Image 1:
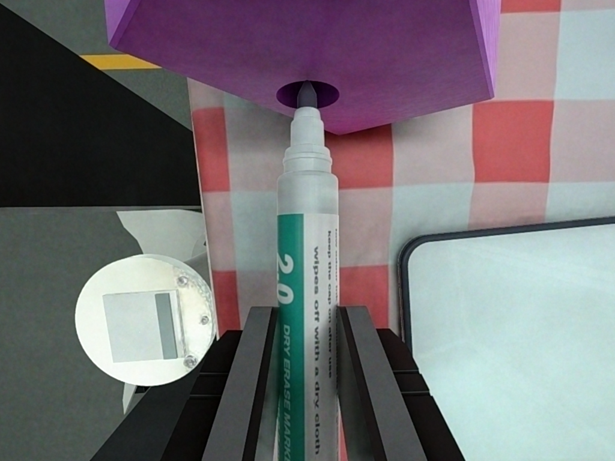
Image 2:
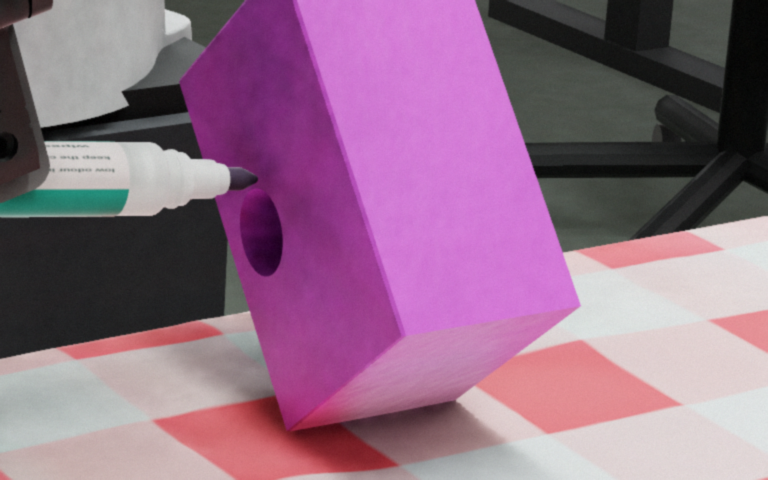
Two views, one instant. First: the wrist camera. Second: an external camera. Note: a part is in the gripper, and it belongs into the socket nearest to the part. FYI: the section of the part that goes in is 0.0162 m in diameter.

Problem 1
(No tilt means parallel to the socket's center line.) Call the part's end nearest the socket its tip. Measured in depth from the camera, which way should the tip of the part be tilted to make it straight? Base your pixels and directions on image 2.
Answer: Toward the camera

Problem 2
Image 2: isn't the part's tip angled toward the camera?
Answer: no

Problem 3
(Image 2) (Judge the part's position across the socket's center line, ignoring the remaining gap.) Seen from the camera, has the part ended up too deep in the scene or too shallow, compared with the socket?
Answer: Too shallow

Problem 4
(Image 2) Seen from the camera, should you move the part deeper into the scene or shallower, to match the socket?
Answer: Deeper

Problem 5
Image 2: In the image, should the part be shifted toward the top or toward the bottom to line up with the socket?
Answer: Toward the bottom

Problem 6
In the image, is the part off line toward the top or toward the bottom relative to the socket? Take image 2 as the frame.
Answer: Toward the top

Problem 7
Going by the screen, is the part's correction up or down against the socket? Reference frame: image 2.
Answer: The correction is down on the screen.

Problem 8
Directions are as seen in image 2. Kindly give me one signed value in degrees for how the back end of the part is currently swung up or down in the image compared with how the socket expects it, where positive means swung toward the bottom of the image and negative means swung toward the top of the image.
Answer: -6.4°

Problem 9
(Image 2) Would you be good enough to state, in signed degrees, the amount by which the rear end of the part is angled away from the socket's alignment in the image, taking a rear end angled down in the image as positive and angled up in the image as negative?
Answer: -6.4°
